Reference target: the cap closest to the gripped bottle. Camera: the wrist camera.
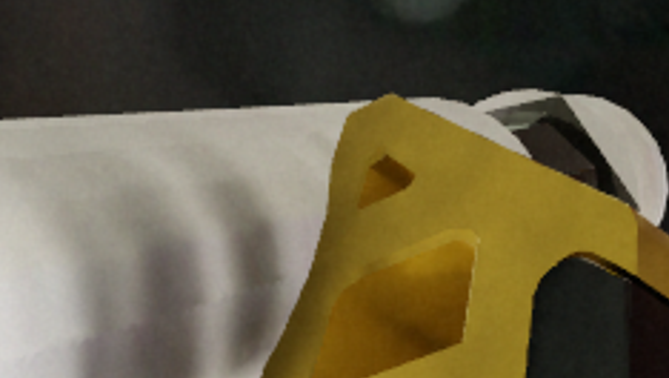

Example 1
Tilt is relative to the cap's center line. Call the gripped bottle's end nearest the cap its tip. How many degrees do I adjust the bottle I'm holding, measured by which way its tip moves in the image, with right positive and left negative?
-8°

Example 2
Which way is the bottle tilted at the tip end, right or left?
Right

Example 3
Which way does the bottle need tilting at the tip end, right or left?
Left

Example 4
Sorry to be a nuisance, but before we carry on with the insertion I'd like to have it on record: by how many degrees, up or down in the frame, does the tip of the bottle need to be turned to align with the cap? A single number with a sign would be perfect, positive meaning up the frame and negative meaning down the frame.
-3°

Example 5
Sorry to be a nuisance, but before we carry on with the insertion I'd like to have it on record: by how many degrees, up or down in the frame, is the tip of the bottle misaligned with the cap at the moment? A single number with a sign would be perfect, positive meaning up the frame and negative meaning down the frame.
+3°

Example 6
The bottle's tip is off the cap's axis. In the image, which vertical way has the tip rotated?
Up
